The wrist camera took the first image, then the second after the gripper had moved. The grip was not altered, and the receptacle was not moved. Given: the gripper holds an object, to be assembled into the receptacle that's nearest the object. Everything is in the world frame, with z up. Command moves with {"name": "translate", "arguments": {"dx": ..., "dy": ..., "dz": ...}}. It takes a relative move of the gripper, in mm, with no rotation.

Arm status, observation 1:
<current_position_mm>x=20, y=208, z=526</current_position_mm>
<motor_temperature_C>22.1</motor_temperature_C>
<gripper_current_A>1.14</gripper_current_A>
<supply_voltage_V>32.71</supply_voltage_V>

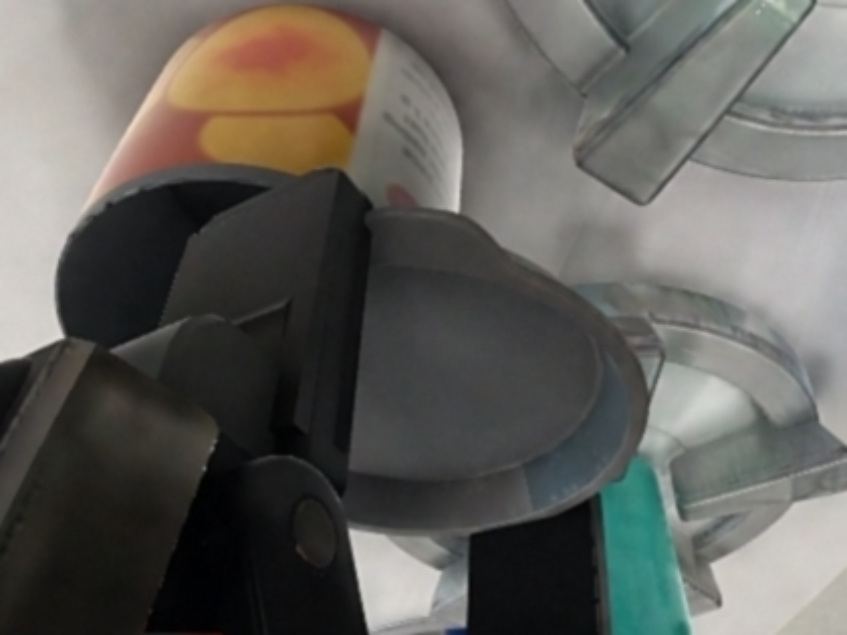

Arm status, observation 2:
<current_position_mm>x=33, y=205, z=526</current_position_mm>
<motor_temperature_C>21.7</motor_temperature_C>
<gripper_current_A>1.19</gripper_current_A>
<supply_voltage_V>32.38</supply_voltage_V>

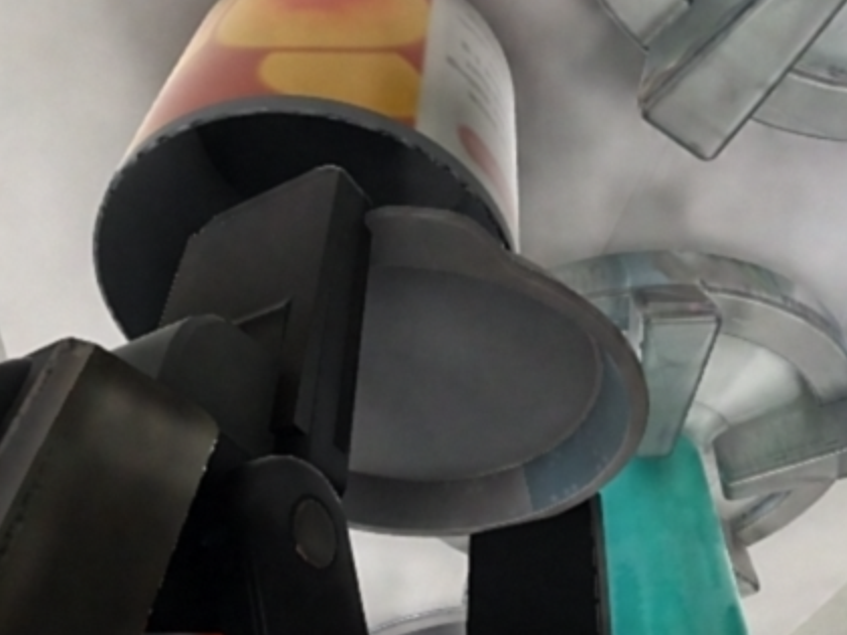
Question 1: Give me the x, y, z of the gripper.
x=33, y=205, z=526
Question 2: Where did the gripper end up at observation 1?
x=20, y=208, z=526
